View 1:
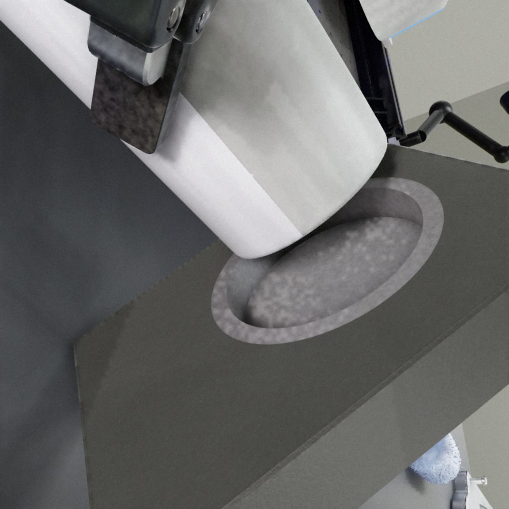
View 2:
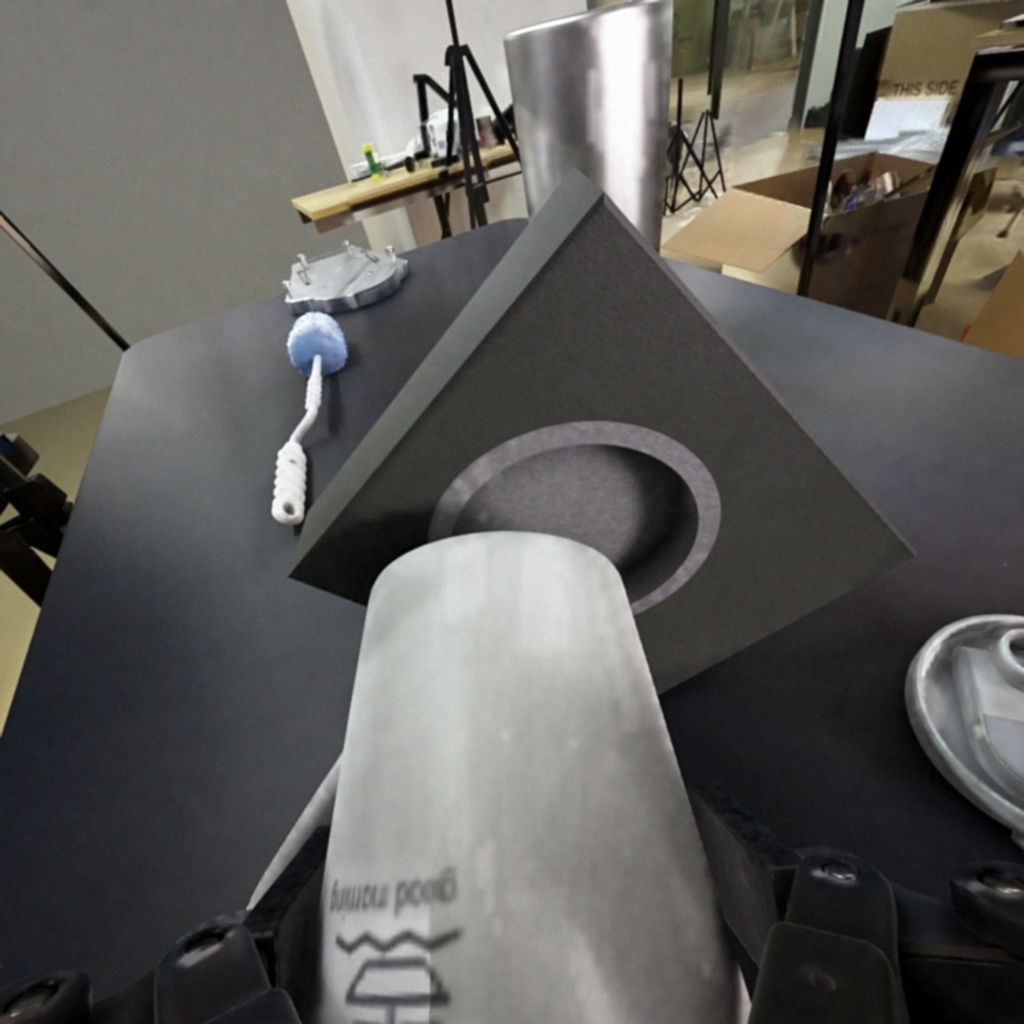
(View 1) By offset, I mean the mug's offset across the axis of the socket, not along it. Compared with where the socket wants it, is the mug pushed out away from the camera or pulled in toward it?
Pushed out
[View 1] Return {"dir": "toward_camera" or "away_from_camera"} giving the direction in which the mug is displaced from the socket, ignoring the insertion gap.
{"dir": "away_from_camera"}
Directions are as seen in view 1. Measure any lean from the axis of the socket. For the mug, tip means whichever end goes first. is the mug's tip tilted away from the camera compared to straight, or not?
no
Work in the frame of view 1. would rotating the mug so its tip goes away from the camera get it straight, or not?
yes
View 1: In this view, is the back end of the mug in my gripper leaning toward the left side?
Yes
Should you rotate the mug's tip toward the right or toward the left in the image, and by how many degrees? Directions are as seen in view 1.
Toward the left, 10°
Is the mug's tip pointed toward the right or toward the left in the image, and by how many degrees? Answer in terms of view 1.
Toward the right, 10°
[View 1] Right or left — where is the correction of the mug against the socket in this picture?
Left
